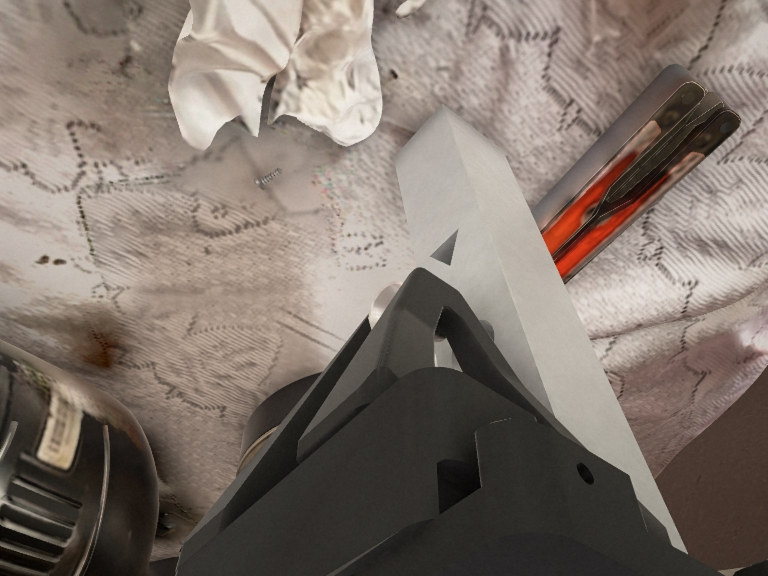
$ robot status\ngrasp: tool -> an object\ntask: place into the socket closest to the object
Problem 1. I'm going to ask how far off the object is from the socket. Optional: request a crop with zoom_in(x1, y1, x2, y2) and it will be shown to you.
zoom_in(420, 290, 520, 390)
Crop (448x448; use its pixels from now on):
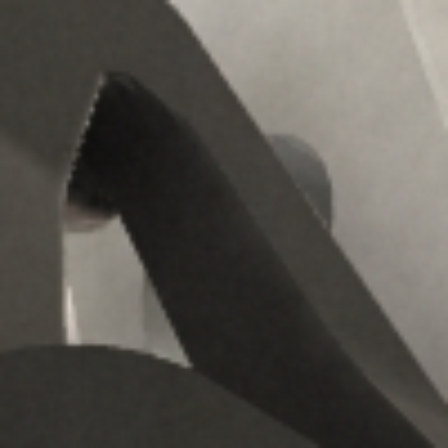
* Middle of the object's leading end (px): [99, 186]
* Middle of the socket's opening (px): [234, 254]
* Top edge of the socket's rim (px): [299, 137]
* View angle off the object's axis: 47°
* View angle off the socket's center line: 53°
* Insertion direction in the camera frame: [0.77, 0.43, 0.47]
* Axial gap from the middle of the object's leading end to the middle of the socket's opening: 12.0 mm
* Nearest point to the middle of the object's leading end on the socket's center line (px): [89, 174]
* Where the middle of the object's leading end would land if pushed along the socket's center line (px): [245, 267]
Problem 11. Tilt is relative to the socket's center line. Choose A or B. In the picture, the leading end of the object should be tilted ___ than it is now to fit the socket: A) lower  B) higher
A
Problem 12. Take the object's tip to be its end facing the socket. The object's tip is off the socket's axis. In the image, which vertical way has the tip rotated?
Up
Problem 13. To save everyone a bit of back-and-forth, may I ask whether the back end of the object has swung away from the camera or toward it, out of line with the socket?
Toward
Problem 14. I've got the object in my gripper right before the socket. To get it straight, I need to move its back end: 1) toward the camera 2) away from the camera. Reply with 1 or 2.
2
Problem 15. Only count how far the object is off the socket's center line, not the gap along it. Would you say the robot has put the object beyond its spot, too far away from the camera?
No
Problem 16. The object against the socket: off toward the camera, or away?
toward the camera
